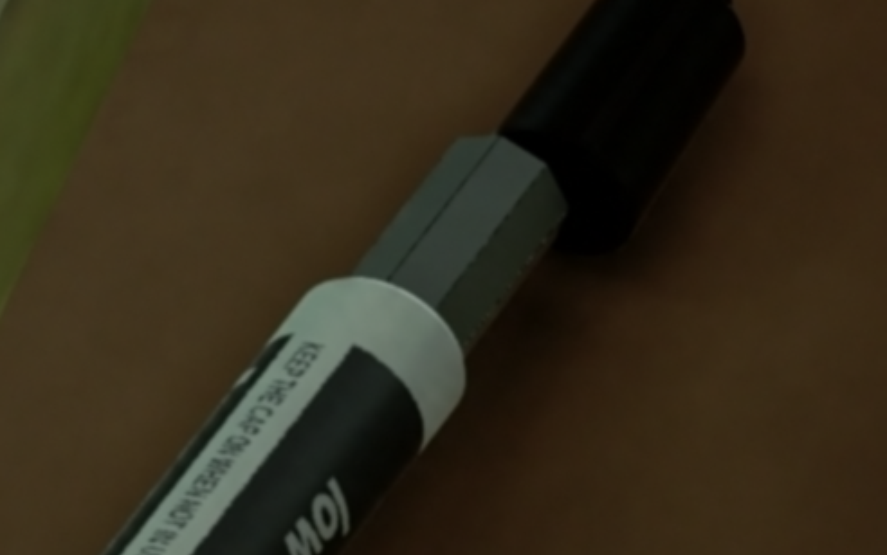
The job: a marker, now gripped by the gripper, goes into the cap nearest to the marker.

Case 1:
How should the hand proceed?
Swing the marker's rear end 2° to the right and 5° further from the camera, pivoting on its leading end. Move the marker 4 mm to the right and 2 mm further from the camera. Then guide it straight in.
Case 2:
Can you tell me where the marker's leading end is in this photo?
[506, 189]
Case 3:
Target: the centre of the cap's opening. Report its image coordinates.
[557, 192]
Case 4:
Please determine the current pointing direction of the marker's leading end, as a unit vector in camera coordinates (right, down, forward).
[0.50, -0.63, 0.59]
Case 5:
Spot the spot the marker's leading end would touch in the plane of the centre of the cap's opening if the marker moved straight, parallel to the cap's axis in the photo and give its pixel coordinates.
[526, 159]
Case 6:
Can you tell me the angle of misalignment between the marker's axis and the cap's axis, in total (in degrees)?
5°
